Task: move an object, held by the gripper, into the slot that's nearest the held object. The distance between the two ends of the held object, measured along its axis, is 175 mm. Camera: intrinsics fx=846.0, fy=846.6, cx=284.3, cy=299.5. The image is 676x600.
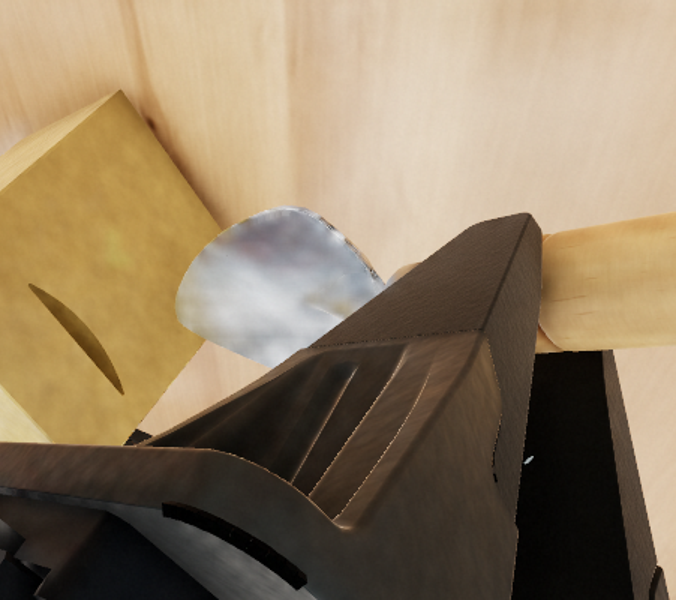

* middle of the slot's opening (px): (83, 335)
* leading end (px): (180, 320)
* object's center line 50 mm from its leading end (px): (314, 304)
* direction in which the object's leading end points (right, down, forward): [-0.62, 0.08, 0.78]
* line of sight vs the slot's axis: 31°
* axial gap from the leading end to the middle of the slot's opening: 32.3 mm
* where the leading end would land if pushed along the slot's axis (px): (106, 331)
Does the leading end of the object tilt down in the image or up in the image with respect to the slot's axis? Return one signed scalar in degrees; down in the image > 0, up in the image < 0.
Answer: -1
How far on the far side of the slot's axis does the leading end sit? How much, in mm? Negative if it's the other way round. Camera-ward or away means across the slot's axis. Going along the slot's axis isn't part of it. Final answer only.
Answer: 7.2
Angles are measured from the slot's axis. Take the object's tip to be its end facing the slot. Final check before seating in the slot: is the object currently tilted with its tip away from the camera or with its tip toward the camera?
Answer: It is tilted with its tip 6° away from the camera.
